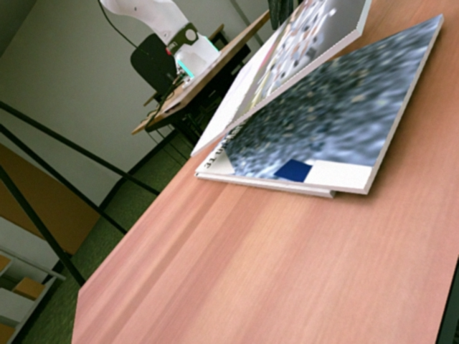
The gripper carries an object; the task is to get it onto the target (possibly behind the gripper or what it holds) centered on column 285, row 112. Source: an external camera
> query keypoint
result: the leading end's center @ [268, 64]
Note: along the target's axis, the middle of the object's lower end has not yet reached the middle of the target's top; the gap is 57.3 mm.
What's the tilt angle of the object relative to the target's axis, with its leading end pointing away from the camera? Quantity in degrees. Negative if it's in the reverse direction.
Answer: 0

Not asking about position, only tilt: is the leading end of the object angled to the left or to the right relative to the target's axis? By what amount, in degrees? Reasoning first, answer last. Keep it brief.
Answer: Leading end at [268, 64]
10 mm back along its center line: [262, 58]
If it were straight, that would be at [263, 57]
The difference has a component of 1.8 px to the left
At about 0.93 px/mm, that's 1.8 / 0.93 = 1.9 mm
Its top leans asin(1.9 / 10) = 11° that way, so its leading end points to the right
Answer: Right, 11 degrees

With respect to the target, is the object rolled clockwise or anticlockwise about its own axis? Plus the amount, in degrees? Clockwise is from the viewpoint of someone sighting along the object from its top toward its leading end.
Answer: Anticlockwise, 10 degrees

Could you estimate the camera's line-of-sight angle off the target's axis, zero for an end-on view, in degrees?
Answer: 69 degrees

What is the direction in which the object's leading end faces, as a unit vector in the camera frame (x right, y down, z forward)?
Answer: [0.78, 0.53, 0.32]

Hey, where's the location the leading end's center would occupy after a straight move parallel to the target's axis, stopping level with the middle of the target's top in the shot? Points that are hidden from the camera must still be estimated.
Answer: [294, 101]
